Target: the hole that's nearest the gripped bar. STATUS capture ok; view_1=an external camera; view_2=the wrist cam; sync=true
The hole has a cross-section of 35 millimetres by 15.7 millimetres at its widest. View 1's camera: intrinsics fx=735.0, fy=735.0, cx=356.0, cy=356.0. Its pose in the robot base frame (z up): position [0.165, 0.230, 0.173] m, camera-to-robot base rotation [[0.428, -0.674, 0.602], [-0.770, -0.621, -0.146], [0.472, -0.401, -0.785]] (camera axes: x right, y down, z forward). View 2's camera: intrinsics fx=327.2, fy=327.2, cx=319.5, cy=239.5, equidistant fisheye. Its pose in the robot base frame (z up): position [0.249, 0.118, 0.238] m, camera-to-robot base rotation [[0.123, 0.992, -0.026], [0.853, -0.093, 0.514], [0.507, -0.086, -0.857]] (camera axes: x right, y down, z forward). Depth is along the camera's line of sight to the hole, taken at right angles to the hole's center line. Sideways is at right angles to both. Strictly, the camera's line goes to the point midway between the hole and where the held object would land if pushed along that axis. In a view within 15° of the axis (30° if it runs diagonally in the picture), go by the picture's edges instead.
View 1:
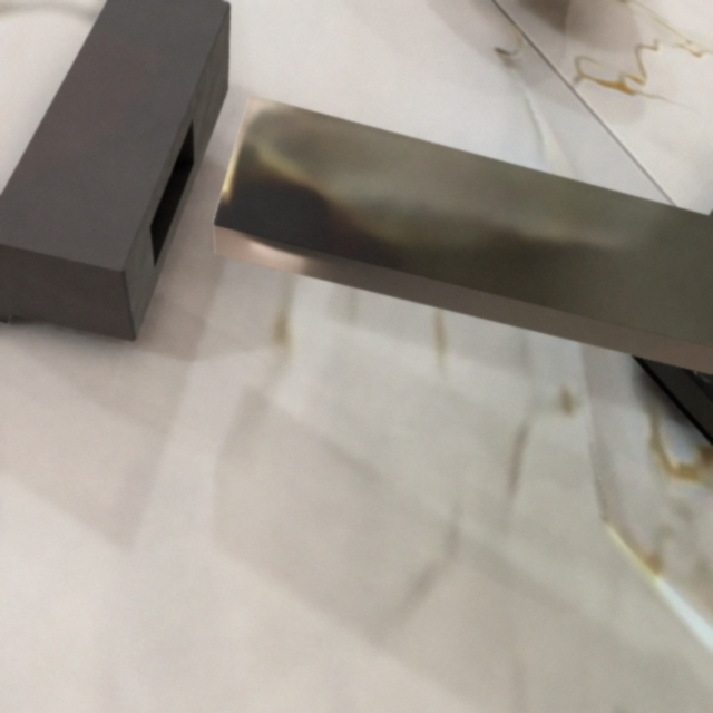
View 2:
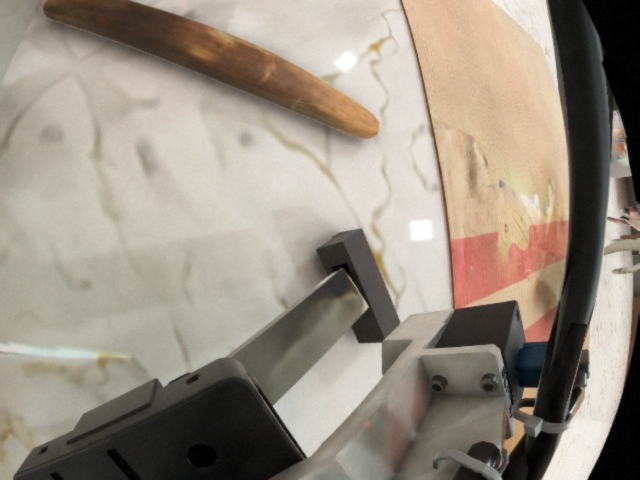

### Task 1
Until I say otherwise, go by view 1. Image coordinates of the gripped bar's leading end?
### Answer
(231, 174)

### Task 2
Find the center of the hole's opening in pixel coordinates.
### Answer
(174, 191)

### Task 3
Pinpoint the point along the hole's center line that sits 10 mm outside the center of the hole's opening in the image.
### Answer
(214, 201)

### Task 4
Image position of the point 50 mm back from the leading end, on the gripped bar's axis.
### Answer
(442, 227)

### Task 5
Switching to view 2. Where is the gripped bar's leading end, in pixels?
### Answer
(349, 290)

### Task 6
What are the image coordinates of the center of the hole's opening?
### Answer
(347, 284)

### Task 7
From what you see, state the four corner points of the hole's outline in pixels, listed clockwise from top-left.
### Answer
(331, 266), (346, 263), (363, 303), (348, 305)

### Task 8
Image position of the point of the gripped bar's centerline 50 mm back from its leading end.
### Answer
(308, 328)

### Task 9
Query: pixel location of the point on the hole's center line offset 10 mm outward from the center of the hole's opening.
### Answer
(340, 291)

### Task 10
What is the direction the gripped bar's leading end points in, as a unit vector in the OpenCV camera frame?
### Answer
[0.58, -0.37, 0.72]

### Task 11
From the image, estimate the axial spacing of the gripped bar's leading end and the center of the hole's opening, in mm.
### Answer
14 mm

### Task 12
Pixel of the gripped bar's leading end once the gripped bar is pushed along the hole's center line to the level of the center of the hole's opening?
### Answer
(359, 281)

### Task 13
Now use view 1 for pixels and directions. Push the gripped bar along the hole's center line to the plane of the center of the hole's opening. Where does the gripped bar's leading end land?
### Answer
(170, 159)

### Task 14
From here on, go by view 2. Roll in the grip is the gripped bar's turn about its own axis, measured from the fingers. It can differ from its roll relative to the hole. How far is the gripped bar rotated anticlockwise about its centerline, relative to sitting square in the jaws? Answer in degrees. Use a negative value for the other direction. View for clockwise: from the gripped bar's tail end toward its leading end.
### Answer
10

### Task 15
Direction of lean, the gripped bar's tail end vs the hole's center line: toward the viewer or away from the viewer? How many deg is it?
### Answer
Away, 1 degree

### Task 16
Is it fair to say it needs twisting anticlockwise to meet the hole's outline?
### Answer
No

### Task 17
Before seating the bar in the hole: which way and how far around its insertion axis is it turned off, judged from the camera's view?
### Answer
counterclockwise 11°

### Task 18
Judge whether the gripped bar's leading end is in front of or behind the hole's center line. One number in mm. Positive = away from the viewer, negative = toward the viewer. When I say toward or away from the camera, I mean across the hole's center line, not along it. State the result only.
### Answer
-11

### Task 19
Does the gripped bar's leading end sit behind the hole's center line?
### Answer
No

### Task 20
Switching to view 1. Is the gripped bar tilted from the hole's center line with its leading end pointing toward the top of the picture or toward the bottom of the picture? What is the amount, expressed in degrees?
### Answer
0 degrees
